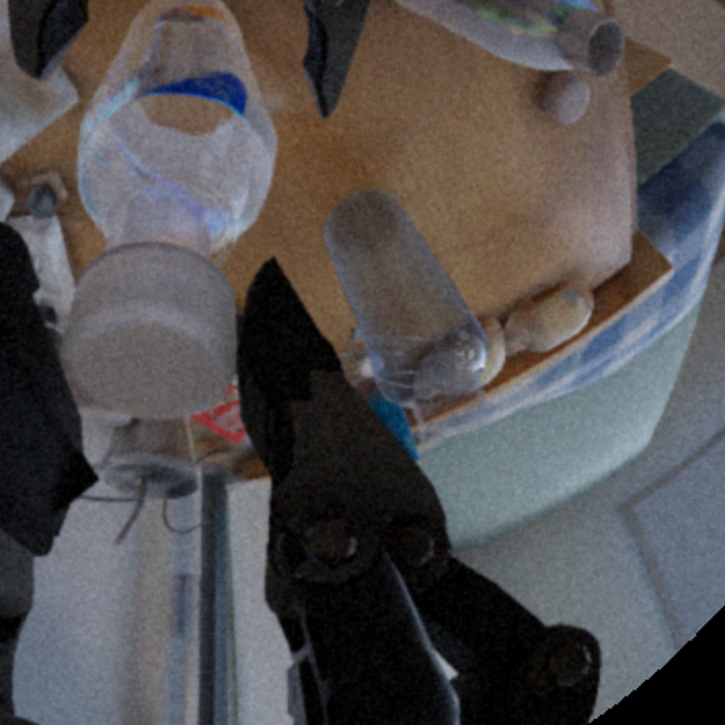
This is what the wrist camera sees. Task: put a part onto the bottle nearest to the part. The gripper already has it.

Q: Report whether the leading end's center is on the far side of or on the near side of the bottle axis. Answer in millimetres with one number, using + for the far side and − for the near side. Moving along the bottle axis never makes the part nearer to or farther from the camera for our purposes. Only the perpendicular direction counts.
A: -6
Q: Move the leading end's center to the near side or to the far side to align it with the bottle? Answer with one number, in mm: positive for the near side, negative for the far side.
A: -6
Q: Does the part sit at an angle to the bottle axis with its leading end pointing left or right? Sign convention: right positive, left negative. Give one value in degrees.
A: 1
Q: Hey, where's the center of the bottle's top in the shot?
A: (157, 273)
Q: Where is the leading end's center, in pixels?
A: (154, 304)
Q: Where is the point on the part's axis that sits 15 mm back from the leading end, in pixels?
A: (148, 363)
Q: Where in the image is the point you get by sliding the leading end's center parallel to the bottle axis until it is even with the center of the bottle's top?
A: (159, 252)
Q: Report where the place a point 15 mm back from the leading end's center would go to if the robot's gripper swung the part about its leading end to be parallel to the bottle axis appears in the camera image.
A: (149, 367)
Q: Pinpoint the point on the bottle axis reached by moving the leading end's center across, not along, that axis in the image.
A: (152, 325)
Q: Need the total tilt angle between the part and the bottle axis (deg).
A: 4°
